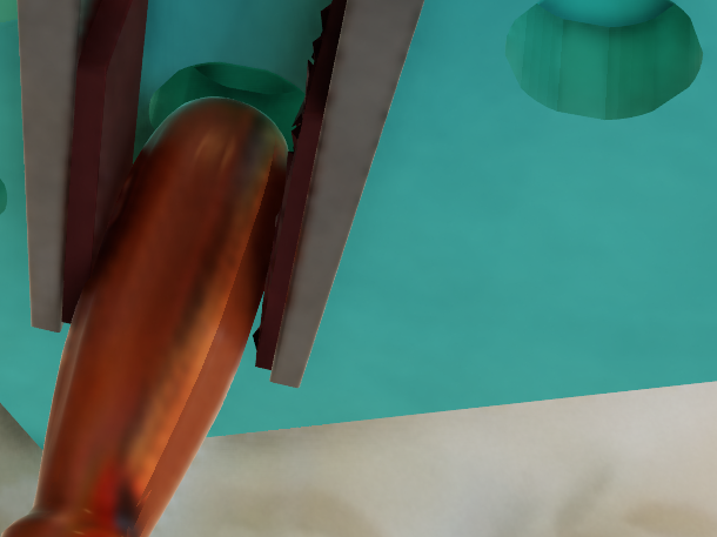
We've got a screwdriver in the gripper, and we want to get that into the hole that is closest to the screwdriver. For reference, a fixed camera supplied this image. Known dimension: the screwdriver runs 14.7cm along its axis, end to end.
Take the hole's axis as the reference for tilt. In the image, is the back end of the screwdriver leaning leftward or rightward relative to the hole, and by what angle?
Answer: Leftward, 6.1°
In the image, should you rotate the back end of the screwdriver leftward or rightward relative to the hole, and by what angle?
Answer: Rightward, 6.1°
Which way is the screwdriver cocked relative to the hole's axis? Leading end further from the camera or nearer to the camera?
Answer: Nearer
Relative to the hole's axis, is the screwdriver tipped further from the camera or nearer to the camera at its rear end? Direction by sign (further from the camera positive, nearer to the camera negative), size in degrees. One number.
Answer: +7.7
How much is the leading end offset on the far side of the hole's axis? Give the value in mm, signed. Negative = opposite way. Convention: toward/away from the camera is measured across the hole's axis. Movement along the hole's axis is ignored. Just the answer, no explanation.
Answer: -3
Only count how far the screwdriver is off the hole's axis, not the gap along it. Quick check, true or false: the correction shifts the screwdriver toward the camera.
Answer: False
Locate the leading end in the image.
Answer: (235, 119)
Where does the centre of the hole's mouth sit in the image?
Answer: (235, 124)
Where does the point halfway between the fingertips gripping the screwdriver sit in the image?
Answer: (185, 282)
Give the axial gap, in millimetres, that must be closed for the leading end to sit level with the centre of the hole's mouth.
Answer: 2 mm
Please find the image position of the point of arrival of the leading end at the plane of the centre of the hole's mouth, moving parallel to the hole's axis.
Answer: (238, 109)
